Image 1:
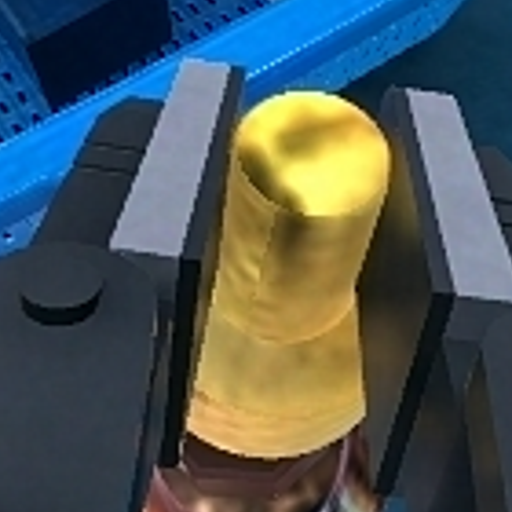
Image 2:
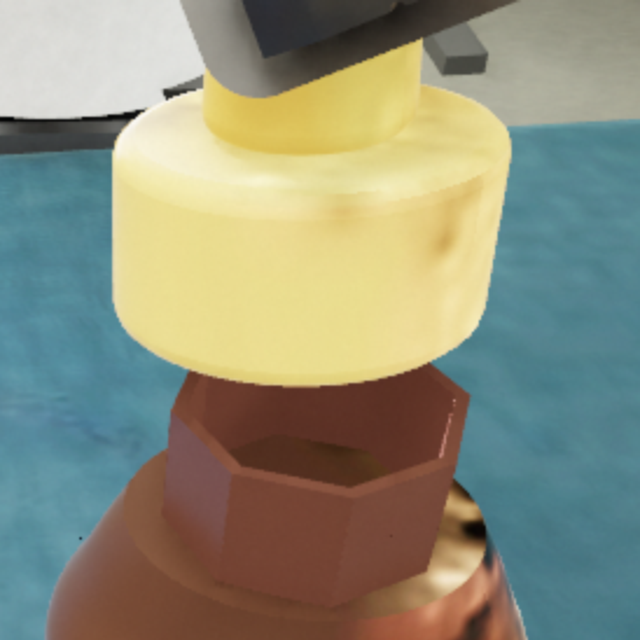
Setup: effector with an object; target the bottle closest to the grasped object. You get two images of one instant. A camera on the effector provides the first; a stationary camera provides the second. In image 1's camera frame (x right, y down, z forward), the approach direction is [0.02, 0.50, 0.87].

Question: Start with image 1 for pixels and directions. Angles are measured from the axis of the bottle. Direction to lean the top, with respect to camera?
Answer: Toward the camera.
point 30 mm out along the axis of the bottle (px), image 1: (232, 309)
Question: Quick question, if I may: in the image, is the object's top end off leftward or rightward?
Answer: It is off 7° rightward.
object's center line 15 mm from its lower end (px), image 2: (303, 161)
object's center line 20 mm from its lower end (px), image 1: (282, 269)
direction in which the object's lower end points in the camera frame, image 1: [-0.10, 0.55, 0.83]
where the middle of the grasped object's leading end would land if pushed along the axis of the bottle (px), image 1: (265, 354)
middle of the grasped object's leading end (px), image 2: (291, 308)
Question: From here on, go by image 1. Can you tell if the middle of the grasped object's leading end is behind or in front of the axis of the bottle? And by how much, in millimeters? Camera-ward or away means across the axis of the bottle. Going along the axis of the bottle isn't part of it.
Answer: behind, 4.2 mm
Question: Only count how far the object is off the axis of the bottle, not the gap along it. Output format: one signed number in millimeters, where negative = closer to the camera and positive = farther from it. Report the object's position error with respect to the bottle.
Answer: 4.2
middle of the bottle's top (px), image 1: (241, 383)
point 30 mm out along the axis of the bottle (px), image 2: (371, 122)
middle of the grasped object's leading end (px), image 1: (264, 335)
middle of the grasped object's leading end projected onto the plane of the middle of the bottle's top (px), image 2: (281, 376)
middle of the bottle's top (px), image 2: (321, 402)
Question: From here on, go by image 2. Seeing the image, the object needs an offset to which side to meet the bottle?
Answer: The right
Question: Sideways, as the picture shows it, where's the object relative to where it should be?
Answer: Too far left
